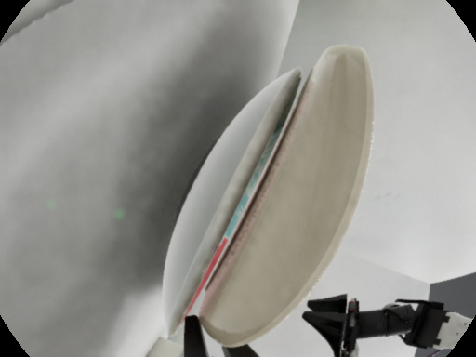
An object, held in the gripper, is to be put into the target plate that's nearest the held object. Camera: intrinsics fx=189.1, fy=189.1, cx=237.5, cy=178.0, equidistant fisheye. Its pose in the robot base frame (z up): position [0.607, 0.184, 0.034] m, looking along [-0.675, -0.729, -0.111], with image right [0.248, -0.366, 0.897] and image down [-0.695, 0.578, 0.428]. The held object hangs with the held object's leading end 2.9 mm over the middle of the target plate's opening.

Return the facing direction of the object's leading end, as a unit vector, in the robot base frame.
[0.01, 0.00, -1.00]
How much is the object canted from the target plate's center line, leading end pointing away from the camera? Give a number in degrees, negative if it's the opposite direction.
0
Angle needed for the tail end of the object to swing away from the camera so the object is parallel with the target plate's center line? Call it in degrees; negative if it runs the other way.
0
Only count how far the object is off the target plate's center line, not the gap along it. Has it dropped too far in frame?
No
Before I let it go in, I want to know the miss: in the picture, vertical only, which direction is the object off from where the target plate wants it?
Up
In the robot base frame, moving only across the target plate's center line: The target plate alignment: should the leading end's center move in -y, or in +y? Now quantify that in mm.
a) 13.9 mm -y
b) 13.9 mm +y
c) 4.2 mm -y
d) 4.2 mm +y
d
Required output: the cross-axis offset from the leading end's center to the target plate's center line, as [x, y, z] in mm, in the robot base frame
[-29.3, 4.2, 0.0]
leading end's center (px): [260, 180]
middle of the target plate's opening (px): [243, 206]
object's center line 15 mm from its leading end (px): [278, 189]
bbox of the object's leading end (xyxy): [202, 65, 312, 292]
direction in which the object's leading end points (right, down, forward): [-0.89, -0.43, 0.11]
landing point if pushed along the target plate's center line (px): [256, 178]
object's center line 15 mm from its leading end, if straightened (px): [278, 188]
